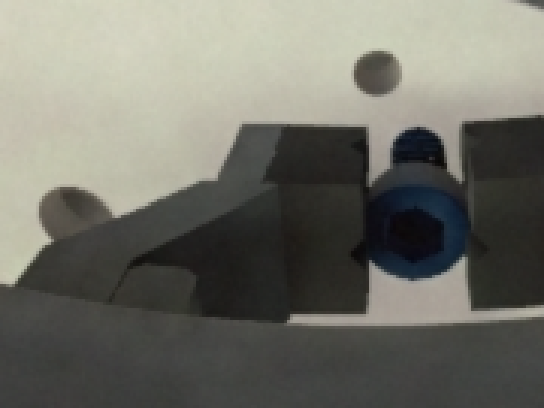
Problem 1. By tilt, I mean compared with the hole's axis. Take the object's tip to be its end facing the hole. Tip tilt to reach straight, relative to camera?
7° toward the camera.
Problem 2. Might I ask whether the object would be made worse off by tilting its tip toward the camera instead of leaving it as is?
No
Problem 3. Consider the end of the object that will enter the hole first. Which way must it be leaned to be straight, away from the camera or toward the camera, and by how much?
Toward the camera, 7°
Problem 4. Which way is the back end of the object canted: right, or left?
It's canted left.
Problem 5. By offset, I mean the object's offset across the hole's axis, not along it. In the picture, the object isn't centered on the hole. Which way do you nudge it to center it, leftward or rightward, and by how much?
Leftward, 3.6 mm
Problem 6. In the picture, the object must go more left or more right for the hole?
More left
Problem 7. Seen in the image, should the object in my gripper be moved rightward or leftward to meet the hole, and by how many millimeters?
Leftward, 3.6 mm
